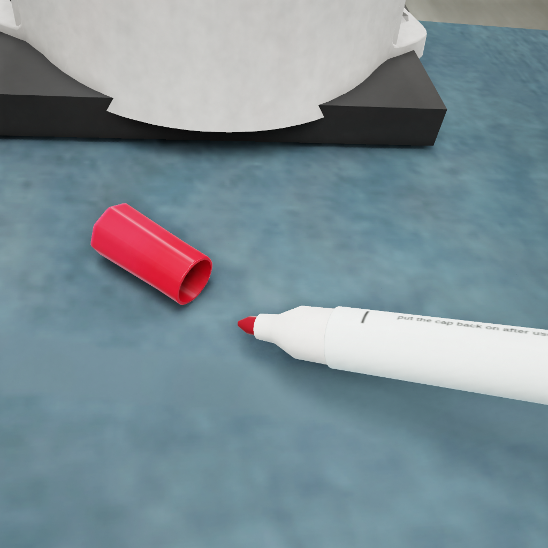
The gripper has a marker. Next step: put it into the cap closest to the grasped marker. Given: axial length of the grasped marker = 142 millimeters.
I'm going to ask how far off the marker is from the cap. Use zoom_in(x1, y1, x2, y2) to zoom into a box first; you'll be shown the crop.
zoom_in(100, 180, 370, 450)
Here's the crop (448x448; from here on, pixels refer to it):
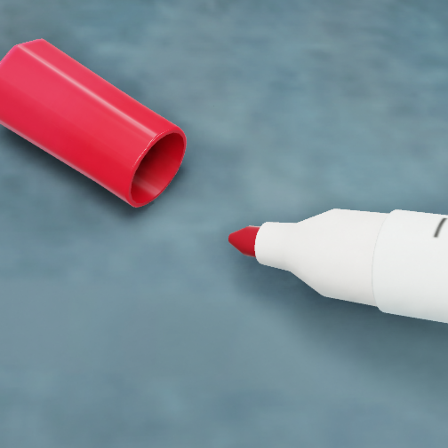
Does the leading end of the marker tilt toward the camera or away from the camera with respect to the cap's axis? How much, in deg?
Away, 13°
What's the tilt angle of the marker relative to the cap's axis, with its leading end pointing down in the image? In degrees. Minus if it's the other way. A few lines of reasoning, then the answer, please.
Leading end at (231, 238)
20 mm back along its center line: (350, 255)
If it were straight, that would be at (339, 308)
The difference has a component of 50.5 px up in the image
At about 6.92 px/mm, that's 50.5 / 6.92 = 7.3 mm
Its rear end leans asin(7.3 / 20) = 21° that way, so its leading end points down in the image
So: +21
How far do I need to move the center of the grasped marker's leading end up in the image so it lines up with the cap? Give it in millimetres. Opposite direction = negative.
+3.1
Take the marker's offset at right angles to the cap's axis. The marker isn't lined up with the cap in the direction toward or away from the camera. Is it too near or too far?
Too near
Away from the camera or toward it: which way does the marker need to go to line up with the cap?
away
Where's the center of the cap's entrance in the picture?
(158, 168)
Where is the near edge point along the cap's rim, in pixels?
(143, 158)
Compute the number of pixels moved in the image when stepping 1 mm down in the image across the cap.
6.1
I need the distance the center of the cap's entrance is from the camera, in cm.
15.1 cm
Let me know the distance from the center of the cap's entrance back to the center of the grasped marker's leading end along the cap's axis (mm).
19.0 mm
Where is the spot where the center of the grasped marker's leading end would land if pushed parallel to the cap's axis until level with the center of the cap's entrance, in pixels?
(137, 177)
